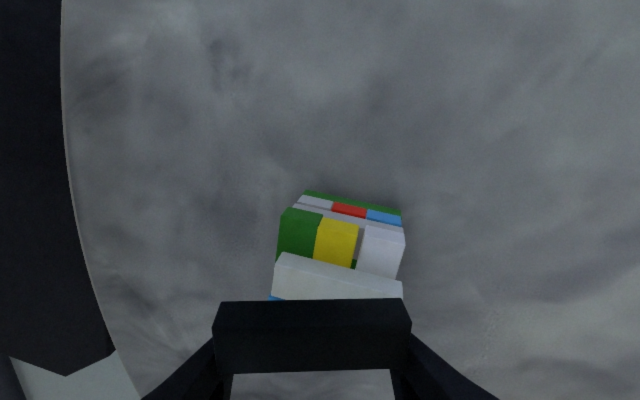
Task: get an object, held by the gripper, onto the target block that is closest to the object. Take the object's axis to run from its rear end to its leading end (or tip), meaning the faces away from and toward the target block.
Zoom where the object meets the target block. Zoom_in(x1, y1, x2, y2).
zoom_in(190, 130, 460, 400)
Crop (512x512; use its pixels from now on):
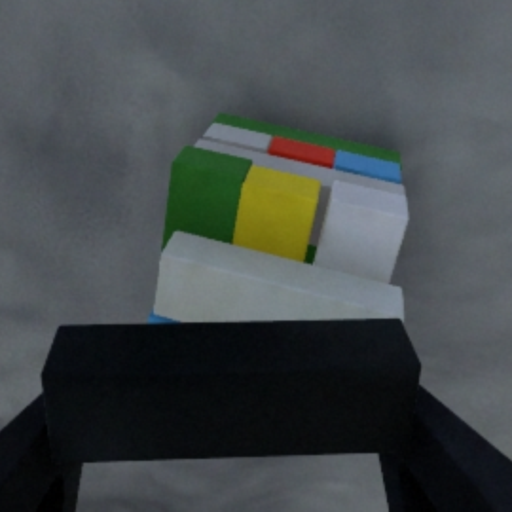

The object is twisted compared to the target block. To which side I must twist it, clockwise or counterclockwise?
Clockwise

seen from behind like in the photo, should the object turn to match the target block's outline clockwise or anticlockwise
clockwise

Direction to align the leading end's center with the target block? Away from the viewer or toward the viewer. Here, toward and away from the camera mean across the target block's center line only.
toward

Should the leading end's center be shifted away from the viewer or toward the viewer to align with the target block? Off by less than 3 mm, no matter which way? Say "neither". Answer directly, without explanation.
neither

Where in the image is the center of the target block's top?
[273, 223]

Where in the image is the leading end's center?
[231, 363]

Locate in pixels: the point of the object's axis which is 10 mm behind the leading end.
[233, 415]

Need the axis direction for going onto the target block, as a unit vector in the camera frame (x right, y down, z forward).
[0.19, -0.35, 0.92]

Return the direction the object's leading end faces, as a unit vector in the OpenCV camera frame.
[-0.05, -0.36, 0.93]

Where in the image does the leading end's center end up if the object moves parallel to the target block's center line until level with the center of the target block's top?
[271, 232]

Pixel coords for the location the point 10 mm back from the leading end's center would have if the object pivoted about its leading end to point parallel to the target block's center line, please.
[216, 414]
